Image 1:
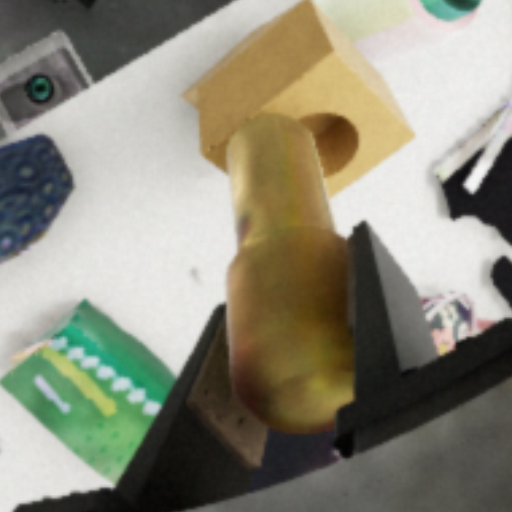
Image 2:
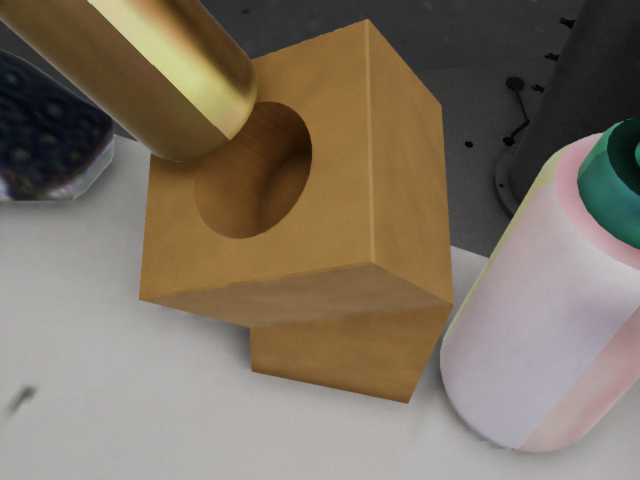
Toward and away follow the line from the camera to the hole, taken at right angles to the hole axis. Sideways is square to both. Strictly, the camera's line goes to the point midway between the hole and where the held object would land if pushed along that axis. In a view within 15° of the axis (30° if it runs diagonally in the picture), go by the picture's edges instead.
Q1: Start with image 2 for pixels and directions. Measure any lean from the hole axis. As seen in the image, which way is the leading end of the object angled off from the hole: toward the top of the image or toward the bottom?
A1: bottom
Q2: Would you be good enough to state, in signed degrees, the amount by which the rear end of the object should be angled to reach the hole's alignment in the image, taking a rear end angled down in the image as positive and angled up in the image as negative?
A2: +10°
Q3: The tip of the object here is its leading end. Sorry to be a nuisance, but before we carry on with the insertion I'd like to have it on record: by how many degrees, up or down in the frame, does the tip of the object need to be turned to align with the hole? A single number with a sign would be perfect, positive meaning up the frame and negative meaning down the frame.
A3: +10°
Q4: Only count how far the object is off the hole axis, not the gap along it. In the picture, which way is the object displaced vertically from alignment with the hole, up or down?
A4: Up
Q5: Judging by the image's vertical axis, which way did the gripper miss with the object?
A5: Up
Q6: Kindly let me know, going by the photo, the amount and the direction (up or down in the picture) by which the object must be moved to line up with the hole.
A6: Down, 7 mm
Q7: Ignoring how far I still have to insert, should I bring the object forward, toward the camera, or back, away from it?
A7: I should bring it forward.
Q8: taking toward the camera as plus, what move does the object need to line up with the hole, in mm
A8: +19 mm
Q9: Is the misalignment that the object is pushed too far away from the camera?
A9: Yes
